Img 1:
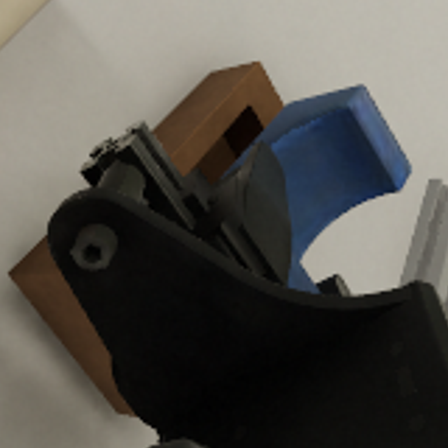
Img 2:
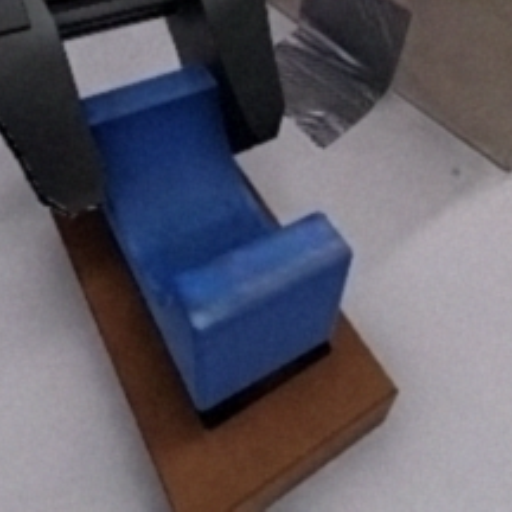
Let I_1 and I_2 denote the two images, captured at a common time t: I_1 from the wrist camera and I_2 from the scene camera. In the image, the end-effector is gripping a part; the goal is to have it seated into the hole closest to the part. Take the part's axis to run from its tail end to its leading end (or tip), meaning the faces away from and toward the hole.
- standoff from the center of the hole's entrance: 12 mm
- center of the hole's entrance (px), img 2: (205,271)
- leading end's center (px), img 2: (200,255)
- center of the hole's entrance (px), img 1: (220,212)
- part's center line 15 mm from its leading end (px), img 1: (297,205)
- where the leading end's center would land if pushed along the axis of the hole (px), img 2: (203,280)
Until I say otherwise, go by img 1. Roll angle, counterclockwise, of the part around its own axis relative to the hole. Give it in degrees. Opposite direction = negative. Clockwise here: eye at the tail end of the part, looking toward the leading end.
-1
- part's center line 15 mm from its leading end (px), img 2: (199,212)
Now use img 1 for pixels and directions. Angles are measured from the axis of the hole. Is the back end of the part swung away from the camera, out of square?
No
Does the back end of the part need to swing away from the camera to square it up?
Yes
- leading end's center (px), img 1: (257,209)
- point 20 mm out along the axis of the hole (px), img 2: (200,226)
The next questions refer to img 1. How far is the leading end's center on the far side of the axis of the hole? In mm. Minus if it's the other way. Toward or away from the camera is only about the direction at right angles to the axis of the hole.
2
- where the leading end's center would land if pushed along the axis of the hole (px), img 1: (226,212)
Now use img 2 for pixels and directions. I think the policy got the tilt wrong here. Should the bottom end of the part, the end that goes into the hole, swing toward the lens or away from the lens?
away
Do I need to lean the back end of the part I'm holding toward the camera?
Yes.
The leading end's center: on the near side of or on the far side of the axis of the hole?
near side
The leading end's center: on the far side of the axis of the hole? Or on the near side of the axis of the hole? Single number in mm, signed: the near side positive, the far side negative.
2
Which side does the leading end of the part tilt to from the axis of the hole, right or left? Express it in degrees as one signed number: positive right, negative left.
-3
